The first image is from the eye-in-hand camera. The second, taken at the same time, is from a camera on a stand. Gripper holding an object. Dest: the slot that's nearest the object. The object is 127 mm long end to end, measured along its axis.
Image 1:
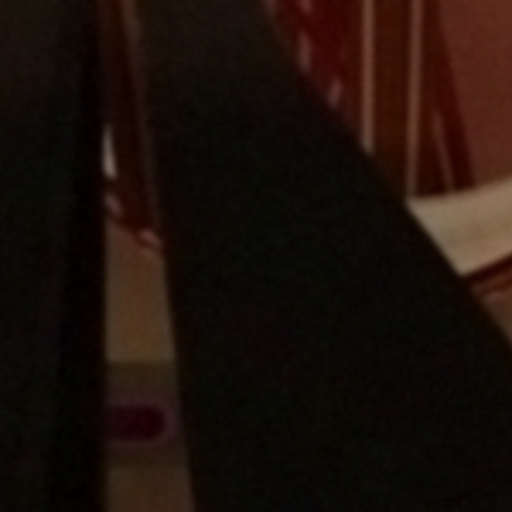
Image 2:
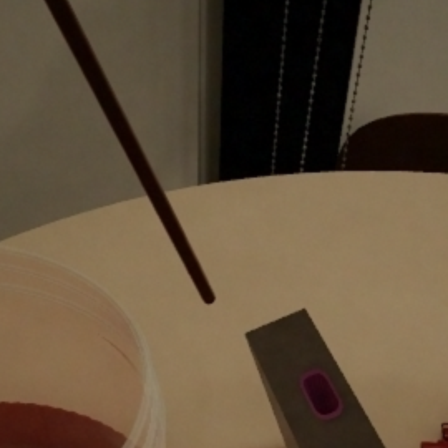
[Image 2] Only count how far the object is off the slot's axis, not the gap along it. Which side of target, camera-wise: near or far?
Far.
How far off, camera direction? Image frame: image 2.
3.9 mm too far from the camera.
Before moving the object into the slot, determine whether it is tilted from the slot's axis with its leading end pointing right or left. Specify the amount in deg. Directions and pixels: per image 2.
Right, 4.2°
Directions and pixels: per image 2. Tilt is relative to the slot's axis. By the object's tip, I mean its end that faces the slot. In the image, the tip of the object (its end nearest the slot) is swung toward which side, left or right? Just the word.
right
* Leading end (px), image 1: x=155, y=223
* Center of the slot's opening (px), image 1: x=123, y=423
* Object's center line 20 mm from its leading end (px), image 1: x=138, y=96
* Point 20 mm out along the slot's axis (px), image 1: x=100, y=335
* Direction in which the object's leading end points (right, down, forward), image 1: [0.11, 0.68, 0.72]
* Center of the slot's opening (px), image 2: x=320, y=393
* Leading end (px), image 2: x=204, y=288
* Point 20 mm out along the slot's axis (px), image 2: x=293, y=293
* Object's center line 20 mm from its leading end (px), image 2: x=131, y=147
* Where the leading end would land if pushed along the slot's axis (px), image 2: x=248, y=396
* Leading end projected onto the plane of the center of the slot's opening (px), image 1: x=175, y=326
